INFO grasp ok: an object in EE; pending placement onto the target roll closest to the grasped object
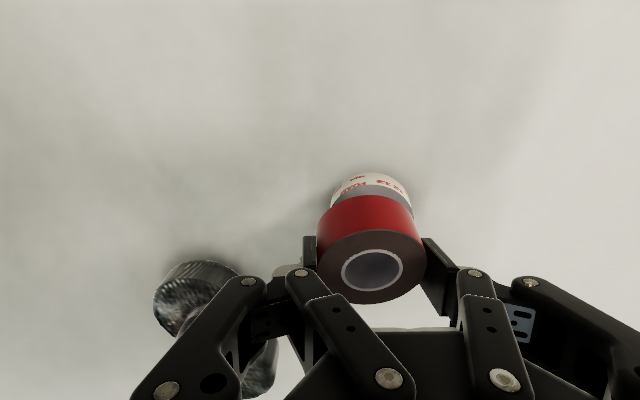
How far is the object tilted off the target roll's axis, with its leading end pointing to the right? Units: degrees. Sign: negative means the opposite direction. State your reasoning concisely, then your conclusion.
Leading end at (364, 234)
20 mm back along its center line: (370, 262)
If it were straight, that would be at (365, 257)
The difference has a component of 5.3 px to the right
At about 2.09 px/mm, that's 5.3 / 2.09 = 2.5 mm
Its tail end leans asin(2.5 / 20) = 7° that way, so its leading end points to the left
=> -7
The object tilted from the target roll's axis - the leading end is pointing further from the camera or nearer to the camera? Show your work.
If it were straight, the object would be seen about 33° from end-on
It's seen about 44° from end-on
Its tail end leans 44 - 33 = 11° further from the camera, so its leading end points nearer to the camera
=> nearer
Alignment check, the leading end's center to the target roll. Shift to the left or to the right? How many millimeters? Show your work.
Leading end at (364, 234), target roll at (370, 222)
Gap along the axis ≈ 6.1 mm
Pushed straight on, it lands at (364, 228)
Its miss has a component of 5.8 px to the left
Scale that way ≈ 1.85 px/mm
Offset = 5.8 / 1.85 = 3.1 mm
=> right, 3.1 mm
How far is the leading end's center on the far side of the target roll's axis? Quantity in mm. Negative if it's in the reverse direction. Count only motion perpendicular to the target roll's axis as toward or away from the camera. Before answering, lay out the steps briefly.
Leading end at (364, 234), target roll at (370, 222)
Gap along the axis ≈ 6.1 mm
Pushed straight on, it lands at (364, 228)
Its miss has a component of 5.4 px further from the camera
Scale that way ≈ 1.56 px/mm
Offset = 5.4 / 1.56 = 3.5 mm
=> +3.5
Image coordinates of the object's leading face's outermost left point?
(315, 239)
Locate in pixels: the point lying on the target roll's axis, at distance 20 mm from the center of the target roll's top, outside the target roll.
(371, 244)
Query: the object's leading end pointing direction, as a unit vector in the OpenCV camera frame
[-0.04, -0.60, 0.80]
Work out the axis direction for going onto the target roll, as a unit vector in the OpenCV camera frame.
[0.11, -0.46, 0.88]
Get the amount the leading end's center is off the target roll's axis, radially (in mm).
4.7 mm
